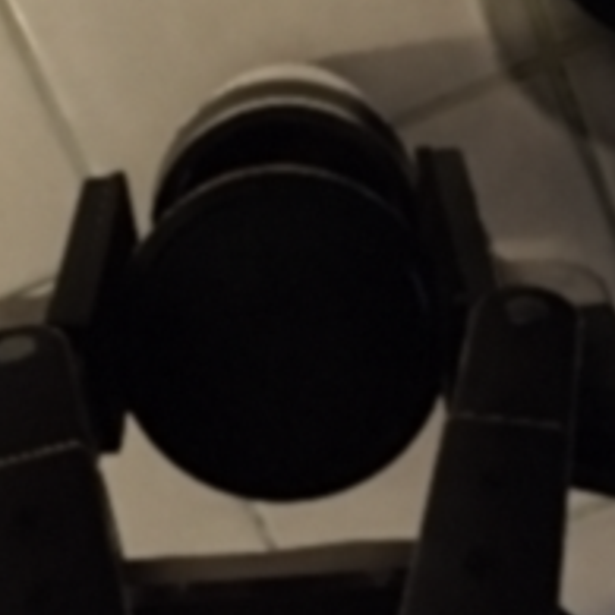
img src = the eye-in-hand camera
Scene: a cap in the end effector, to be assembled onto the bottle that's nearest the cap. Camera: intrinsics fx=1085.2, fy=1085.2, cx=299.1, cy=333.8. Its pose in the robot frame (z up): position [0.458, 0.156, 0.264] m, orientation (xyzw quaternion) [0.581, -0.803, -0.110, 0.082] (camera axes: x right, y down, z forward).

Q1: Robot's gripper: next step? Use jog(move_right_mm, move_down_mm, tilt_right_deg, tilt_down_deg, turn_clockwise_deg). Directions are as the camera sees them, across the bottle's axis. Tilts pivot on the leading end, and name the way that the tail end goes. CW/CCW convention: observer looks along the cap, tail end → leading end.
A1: jog(0.4, -10.4, 1, 4, 0)

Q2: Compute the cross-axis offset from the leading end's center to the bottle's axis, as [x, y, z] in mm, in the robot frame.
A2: [9.8, -3.6, 0.0]

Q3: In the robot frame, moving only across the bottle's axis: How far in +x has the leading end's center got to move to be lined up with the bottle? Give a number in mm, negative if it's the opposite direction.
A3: +10

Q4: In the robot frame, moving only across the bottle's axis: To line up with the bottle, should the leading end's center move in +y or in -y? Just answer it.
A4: -y

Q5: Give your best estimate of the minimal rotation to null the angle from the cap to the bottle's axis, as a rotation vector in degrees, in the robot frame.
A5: [0, -4, 0]

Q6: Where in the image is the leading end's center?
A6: (283, 323)

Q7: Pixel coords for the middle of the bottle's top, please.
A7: (285, 242)

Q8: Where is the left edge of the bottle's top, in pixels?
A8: (148, 242)

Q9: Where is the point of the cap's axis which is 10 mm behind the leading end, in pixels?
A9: (281, 338)

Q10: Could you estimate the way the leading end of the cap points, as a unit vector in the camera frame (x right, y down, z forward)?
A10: [0.01, -0.21, 0.98]

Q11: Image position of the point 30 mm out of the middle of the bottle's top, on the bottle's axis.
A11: (283, 290)

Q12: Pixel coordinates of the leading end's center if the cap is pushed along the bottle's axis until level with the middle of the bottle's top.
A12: (283, 311)

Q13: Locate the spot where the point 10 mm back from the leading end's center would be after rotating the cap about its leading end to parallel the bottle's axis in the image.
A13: (282, 343)
